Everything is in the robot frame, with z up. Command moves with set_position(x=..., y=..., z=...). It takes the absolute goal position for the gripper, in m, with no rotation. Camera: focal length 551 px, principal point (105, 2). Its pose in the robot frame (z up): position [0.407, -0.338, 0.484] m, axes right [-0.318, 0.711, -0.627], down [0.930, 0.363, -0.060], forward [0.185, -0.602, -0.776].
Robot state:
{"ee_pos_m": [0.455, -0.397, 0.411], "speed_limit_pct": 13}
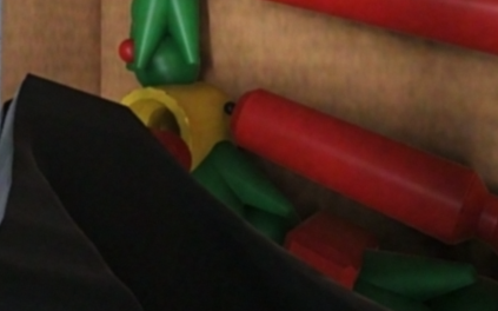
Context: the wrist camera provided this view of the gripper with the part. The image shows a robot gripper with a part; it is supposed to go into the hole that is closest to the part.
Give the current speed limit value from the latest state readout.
13%
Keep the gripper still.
set_position(x=0.455, y=-0.397, z=0.411)
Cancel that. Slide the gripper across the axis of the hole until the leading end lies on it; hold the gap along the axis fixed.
set_position(x=0.458, y=-0.409, z=0.411)
